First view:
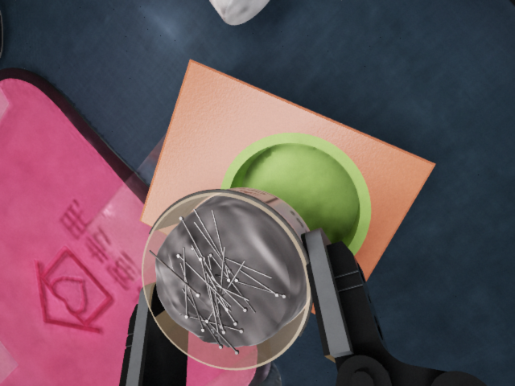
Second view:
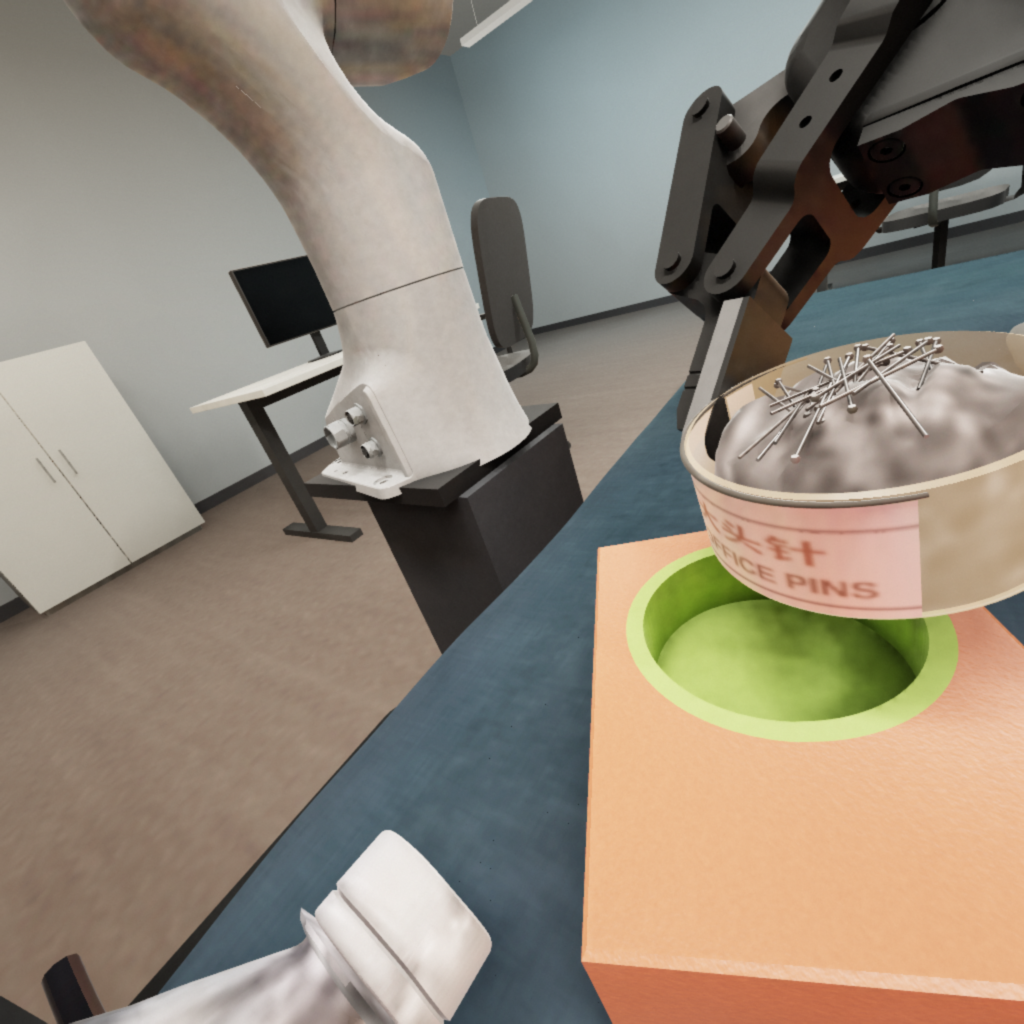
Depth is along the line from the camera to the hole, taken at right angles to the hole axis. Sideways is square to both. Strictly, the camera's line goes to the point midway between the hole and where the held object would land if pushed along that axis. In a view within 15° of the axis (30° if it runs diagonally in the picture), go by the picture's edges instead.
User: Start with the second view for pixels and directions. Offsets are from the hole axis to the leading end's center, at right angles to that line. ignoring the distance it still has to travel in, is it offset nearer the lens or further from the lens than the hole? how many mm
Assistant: nearer the lens, 1.4 mm

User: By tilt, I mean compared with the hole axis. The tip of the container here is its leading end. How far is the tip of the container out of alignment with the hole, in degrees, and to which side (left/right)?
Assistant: 5 degrees, right

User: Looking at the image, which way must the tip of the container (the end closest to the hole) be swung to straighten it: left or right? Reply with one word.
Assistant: left

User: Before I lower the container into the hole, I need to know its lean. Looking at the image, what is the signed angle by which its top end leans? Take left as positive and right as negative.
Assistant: 5°

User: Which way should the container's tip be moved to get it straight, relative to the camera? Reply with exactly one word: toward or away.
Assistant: toward

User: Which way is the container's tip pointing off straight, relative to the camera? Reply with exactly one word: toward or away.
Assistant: away

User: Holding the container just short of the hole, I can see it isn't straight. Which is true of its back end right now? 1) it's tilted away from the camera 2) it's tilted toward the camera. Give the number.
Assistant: 2

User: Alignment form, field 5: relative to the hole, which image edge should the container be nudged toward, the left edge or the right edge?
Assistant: Left edge
